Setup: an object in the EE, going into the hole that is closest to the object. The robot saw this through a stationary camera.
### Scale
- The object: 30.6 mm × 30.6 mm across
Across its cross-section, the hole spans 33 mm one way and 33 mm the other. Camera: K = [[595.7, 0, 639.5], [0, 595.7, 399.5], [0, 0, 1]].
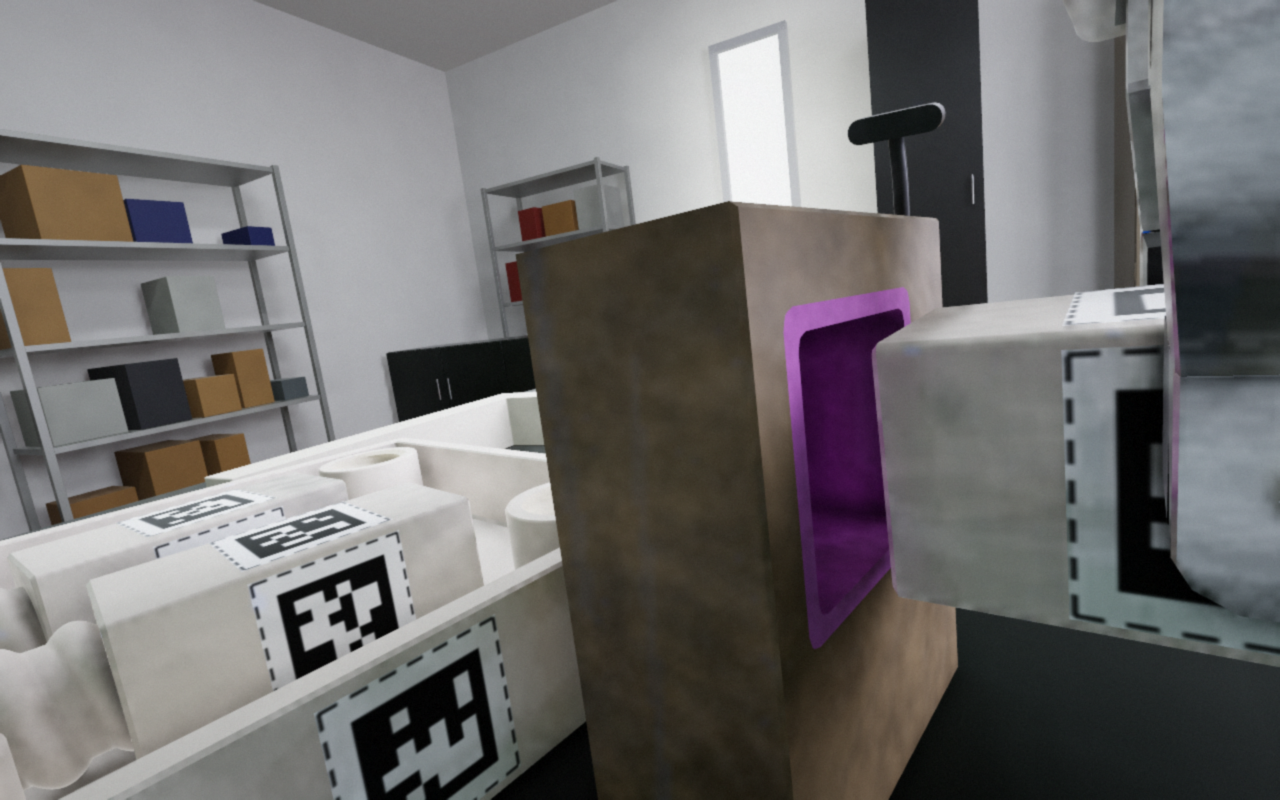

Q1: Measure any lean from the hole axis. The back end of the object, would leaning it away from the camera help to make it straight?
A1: No
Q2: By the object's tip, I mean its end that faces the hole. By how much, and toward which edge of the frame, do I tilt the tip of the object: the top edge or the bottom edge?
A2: 2° toward the top edge
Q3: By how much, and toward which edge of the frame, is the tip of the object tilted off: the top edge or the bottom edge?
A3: 2° toward the bottom edge
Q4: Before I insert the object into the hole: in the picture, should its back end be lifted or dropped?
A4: Dropped
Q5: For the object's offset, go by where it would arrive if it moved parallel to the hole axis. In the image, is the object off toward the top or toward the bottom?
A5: Top
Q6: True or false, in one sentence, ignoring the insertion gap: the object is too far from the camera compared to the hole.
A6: True, it is too far from the camera.
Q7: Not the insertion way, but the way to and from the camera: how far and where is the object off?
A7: 5 mm too far from the camera
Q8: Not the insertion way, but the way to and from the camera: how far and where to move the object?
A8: 5 mm closer to the camera
